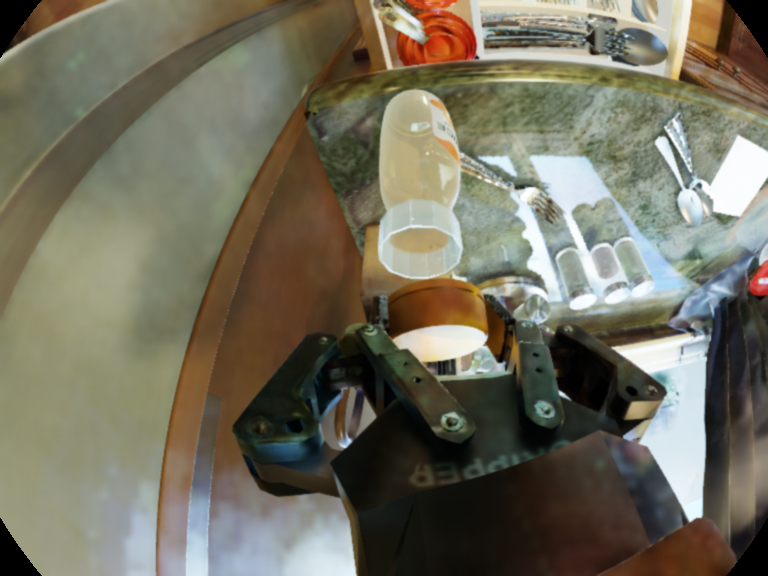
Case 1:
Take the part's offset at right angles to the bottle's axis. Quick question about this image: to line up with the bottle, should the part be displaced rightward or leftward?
It should be displaced leftward.
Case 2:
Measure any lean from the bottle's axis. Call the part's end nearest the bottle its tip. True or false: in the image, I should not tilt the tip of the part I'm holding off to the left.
True
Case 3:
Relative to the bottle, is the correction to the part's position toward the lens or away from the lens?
Toward the lens
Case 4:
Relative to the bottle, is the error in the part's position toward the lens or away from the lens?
Away from the lens
